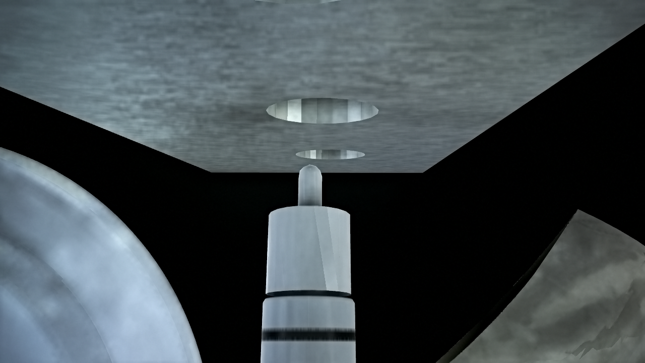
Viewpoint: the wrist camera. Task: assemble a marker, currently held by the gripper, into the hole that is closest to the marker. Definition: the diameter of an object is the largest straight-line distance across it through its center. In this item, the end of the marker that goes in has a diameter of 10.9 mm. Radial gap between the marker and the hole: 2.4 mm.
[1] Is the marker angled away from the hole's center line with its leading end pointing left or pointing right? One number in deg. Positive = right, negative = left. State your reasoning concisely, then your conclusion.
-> Leading end at [310, 165]
20 mm back along its center line: [308, 312]
If it were straight, that would be at [309, 310]
The difference has a component of 0.0 px right
At about 7.57 px/mm, that's 0.0 / 7.57 = 0.0 mm
Its tail end leans asin(0.0 / 20) = 0° that way
So: 0
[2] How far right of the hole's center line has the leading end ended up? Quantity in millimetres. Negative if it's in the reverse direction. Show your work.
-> Leading end at [310, 165], hole at [322, 112]
Gap along the axis ≈ 7.7 mm
Pushed straight in, it lands at [310, 111]
Its miss has a component of 11.6 px left
Scale that way ≈ 7.04 px/mm
Offset = 11.6 / 7.04 = 1.6 mm
So: -1.6
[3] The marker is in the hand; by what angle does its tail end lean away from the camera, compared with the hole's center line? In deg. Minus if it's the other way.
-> -13
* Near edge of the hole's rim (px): [323, 97]
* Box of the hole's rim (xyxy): [266, 97, 378, 123]
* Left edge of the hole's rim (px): [266, 111]
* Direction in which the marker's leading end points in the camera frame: [0.00, -0.95, 0.31]
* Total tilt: 13°
